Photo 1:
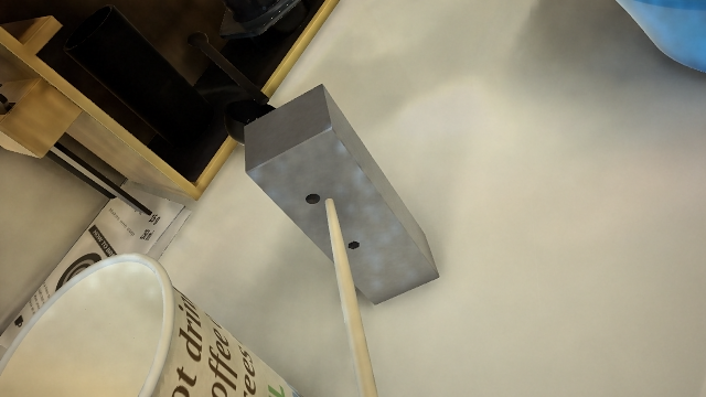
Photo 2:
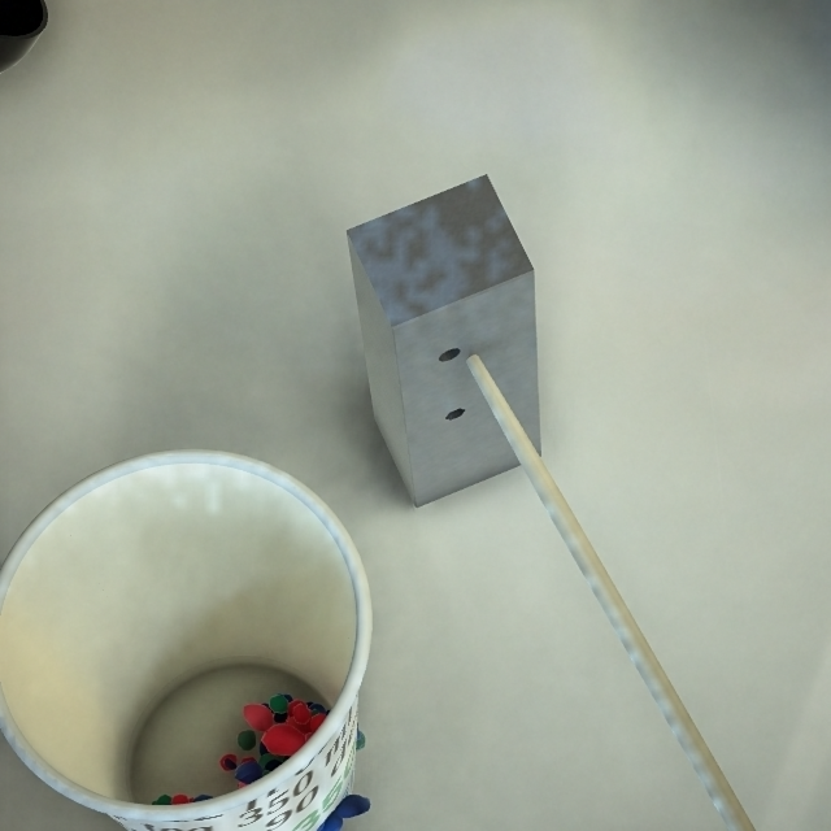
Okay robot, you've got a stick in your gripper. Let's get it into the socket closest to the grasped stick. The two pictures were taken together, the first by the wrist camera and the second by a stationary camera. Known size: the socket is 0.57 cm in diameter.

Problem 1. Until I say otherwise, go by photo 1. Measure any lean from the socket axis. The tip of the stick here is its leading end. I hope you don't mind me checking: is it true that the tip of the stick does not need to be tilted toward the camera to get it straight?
No
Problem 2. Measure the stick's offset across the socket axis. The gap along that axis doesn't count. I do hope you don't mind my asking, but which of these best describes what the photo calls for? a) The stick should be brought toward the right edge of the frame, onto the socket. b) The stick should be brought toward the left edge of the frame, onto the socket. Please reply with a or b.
b
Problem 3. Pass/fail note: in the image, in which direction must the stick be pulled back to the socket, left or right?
Left
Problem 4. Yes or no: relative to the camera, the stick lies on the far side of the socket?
Yes
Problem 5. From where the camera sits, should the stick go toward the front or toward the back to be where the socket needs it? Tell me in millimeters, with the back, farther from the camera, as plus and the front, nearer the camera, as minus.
-1.3 mm
